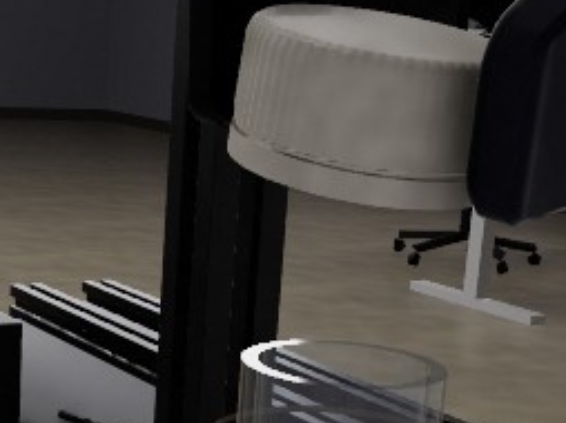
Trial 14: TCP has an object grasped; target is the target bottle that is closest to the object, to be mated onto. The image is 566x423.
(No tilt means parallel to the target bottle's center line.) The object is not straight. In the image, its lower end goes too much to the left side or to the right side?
left

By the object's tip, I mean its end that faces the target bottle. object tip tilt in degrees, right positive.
-6

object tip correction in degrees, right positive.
6

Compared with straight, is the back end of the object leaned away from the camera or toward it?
Toward the camera
